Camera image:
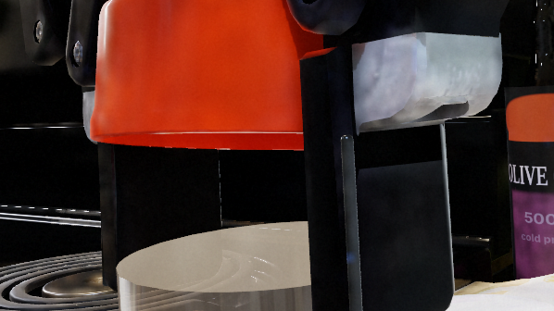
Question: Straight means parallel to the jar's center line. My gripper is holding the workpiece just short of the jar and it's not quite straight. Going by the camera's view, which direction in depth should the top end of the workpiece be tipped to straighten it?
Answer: Toward the camera
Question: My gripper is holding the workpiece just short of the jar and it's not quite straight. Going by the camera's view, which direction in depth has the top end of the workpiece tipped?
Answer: Away from the camera
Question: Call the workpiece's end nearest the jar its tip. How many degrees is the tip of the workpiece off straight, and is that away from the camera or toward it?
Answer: 7°, toward the camera
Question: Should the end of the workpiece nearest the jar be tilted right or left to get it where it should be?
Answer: right
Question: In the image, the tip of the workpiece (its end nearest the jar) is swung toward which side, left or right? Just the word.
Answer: left
